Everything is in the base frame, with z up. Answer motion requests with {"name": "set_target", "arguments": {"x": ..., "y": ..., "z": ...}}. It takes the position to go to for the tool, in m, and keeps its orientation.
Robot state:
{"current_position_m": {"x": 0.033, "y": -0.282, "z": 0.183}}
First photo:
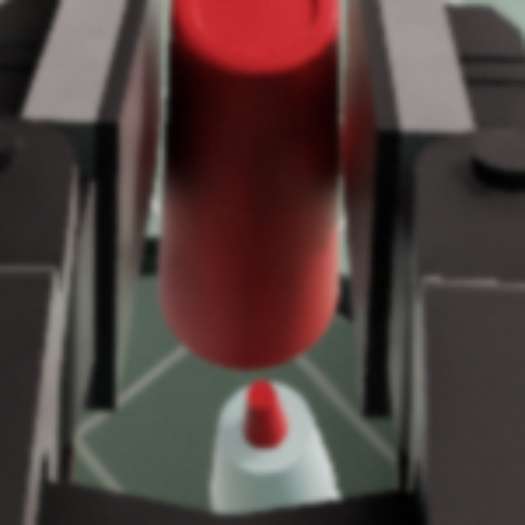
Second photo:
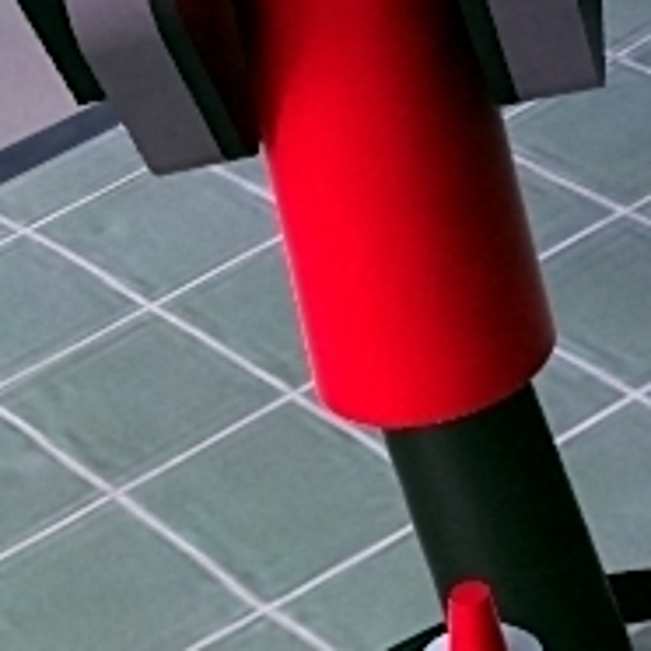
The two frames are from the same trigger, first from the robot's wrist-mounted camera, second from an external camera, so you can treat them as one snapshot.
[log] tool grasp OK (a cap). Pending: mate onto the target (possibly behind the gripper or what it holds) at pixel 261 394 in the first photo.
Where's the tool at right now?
{"x": 0.033, "y": -0.282, "z": 0.183}
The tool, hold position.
{"name": "set_target", "arguments": {"x": 0.033, "y": -0.282, "z": 0.183}}
